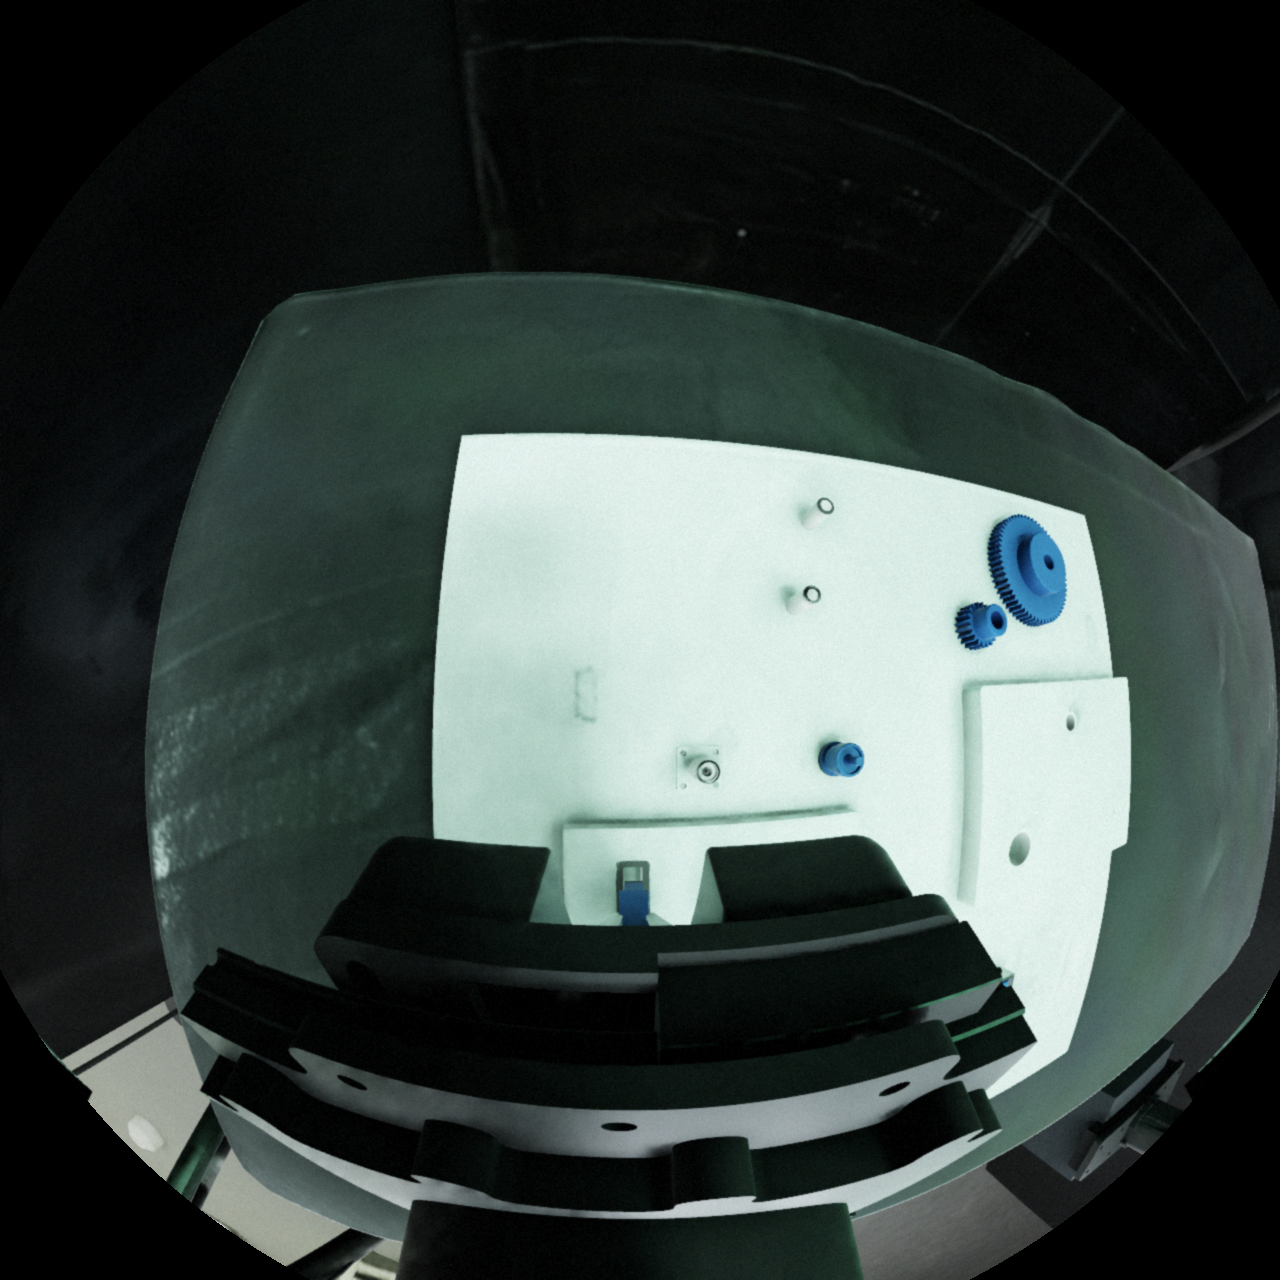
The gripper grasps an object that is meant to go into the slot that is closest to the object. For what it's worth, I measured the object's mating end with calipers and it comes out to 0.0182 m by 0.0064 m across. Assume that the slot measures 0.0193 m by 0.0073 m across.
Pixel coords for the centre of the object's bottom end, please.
(634, 903)
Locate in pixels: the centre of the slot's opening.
(632, 891)
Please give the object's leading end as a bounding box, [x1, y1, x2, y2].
[624, 880, 644, 925]
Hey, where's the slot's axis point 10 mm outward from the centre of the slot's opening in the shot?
(635, 900)
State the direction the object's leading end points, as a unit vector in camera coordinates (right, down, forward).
[-0.01, 0.04, 1.00]
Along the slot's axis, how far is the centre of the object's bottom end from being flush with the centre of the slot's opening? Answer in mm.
8.2 mm
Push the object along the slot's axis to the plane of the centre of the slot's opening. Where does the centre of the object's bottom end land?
(632, 896)
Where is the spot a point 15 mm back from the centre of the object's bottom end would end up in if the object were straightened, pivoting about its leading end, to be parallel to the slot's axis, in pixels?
(638, 919)
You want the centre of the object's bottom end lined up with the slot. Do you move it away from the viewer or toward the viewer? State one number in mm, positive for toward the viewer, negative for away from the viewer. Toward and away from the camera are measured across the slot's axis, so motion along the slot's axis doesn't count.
+1.7
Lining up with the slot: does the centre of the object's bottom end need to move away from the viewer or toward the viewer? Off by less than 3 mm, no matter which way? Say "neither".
neither
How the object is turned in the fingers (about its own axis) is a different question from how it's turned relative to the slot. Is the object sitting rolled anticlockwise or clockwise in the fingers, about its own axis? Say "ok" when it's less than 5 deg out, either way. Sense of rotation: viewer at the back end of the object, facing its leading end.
ok
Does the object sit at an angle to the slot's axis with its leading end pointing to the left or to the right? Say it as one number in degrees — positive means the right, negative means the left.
+7
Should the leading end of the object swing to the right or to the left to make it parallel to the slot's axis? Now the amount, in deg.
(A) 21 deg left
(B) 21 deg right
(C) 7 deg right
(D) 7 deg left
D
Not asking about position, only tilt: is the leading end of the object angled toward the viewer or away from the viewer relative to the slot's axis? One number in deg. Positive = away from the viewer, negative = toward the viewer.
-7
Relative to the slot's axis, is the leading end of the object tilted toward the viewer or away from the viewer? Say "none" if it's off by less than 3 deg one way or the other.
Toward
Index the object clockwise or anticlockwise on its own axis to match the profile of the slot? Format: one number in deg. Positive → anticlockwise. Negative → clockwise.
-1
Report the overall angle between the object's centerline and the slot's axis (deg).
9 deg
